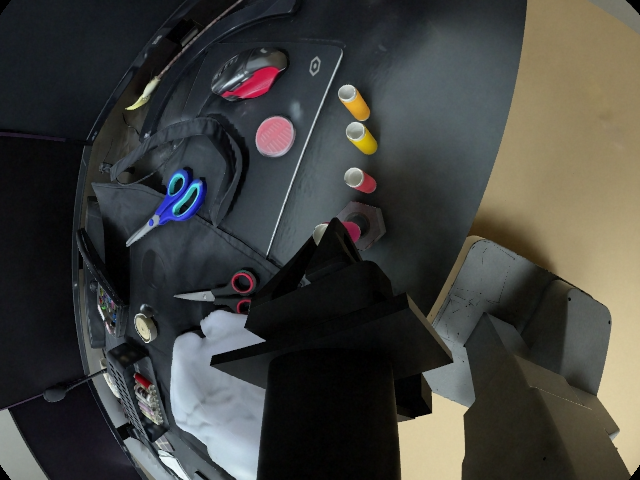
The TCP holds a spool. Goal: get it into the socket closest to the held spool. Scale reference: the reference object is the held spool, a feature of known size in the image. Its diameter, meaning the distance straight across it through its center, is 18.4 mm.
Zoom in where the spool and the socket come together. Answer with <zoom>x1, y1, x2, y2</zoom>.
<zoom>310, 170, 410, 270</zoom>
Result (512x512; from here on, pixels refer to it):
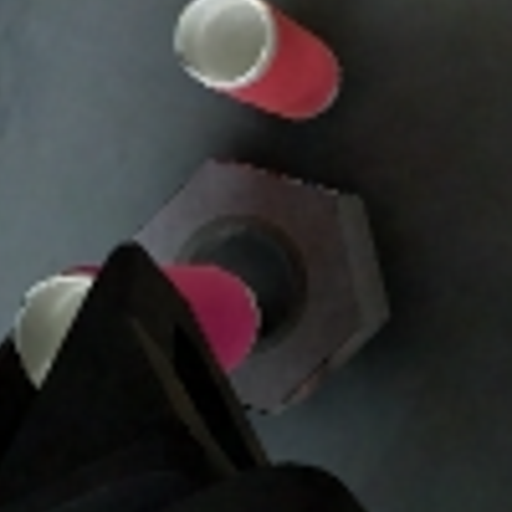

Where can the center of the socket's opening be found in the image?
(239, 285)

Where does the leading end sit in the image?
(211, 319)

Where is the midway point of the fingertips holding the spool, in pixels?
(102, 311)

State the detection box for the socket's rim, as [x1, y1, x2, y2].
[184, 227, 294, 342]

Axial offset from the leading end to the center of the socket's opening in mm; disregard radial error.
Can't tell exactly from this far: about 21 to 48 mm. A closer look would help.
